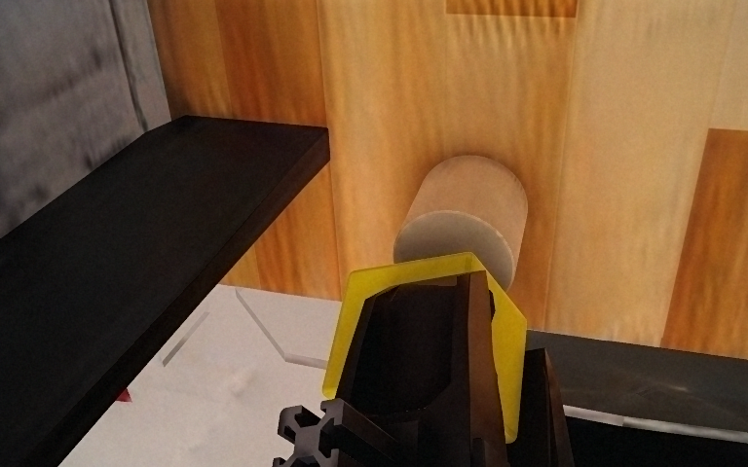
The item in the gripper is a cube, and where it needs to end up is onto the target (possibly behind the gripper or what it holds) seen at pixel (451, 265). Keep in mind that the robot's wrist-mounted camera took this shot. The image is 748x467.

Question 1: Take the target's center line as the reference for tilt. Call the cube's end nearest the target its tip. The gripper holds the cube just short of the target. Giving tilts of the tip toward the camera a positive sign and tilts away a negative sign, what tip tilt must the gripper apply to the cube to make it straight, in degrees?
-22°
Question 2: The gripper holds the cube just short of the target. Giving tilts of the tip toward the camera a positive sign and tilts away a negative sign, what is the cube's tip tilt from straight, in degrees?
+22°
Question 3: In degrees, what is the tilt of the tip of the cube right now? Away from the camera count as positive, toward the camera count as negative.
-22°
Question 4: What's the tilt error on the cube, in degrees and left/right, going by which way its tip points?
9° left
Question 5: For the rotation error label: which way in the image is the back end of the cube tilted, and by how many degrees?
Right, 9°
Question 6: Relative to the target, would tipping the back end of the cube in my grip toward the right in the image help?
No
